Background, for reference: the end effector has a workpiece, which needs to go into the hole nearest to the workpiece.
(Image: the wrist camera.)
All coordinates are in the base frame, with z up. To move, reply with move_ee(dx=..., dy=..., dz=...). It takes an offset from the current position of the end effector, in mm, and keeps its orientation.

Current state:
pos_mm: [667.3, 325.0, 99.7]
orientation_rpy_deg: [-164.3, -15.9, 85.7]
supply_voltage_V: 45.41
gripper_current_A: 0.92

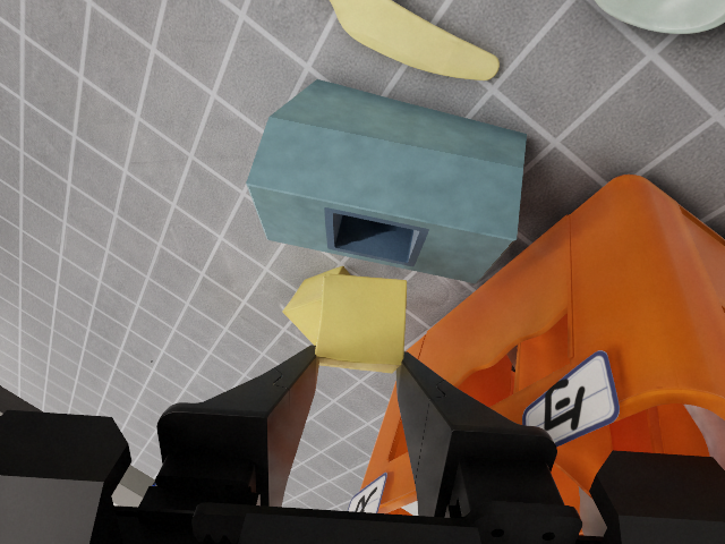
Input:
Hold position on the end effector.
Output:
move_ee(dx=0.0, dy=0.0, dz=0.0)
